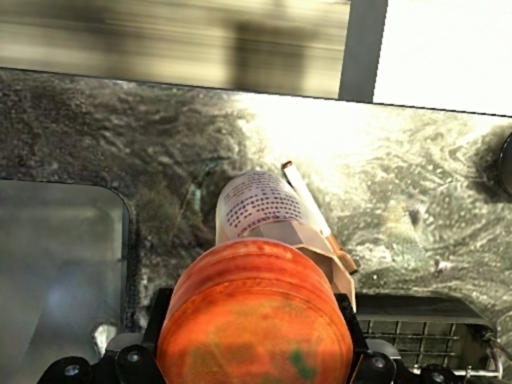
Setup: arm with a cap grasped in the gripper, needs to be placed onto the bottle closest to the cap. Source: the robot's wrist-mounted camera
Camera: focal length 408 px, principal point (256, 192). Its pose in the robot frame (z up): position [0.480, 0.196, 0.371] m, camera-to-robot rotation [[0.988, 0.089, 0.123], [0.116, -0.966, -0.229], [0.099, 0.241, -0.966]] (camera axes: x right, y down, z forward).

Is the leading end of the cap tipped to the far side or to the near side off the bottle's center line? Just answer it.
near side
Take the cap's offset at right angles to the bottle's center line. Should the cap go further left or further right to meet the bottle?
right
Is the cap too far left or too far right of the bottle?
left
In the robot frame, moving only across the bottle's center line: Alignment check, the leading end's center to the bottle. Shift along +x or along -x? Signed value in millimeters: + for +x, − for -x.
21.7
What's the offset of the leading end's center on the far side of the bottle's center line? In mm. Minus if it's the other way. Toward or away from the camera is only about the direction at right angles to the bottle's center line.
-14.8
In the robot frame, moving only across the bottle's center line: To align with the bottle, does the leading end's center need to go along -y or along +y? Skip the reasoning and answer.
-y
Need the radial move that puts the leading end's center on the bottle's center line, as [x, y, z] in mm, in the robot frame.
[21.7, -7.5, 0.0]
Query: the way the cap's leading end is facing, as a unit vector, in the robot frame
[0.05, 0.14, -0.99]
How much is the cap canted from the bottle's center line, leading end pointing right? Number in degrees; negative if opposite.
5
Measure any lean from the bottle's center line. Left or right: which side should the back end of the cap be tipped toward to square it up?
Right
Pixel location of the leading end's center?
(252, 302)
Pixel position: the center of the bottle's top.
(292, 305)
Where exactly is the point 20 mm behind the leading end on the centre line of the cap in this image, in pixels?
(253, 333)
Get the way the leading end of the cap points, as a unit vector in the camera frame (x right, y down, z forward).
[-0.03, -0.37, 0.93]
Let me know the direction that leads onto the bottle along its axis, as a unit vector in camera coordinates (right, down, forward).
[-0.10, -0.24, 0.97]
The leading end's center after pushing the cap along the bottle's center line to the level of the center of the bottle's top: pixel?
(249, 289)
